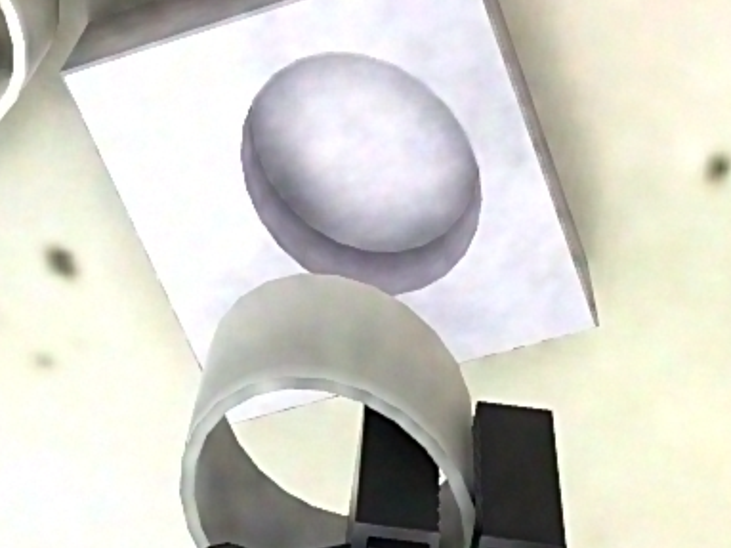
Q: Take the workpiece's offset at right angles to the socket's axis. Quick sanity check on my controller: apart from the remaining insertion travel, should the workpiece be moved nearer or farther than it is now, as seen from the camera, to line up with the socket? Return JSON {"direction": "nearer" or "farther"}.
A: {"direction": "nearer"}
